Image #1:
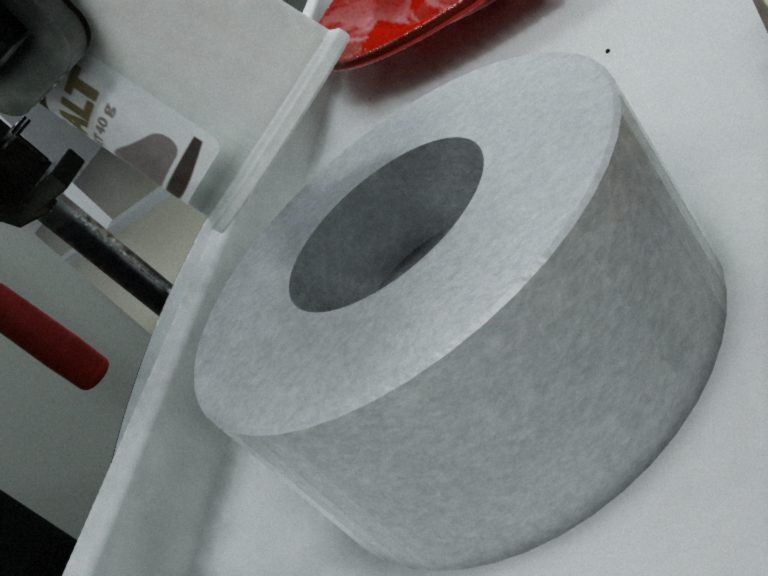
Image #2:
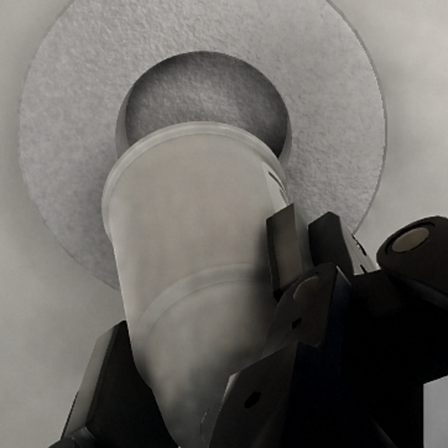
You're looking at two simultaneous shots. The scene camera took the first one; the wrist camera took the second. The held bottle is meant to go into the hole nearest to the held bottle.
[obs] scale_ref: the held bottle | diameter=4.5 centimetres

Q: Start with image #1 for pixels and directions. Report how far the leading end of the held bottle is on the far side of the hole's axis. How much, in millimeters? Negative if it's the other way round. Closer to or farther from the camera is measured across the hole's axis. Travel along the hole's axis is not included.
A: 10

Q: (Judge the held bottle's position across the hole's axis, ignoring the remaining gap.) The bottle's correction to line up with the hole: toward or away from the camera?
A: Toward

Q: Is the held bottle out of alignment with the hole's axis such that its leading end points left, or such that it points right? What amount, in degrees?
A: right, 15°

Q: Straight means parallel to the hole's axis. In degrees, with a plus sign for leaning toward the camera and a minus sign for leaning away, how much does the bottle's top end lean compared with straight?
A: -12°
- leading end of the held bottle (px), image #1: (285, 136)
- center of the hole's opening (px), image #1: (381, 220)
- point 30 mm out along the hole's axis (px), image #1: (279, 101)
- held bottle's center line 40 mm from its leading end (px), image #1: (97, 9)
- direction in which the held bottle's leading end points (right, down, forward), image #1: [0.82, 0.52, 0.24]
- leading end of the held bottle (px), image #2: (195, 201)
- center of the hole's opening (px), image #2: (204, 139)
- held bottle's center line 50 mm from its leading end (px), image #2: (225, 342)
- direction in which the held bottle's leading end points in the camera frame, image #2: [-0.20, -0.50, 0.84]
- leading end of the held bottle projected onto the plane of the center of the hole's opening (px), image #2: (199, 178)
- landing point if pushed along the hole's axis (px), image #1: (355, 216)
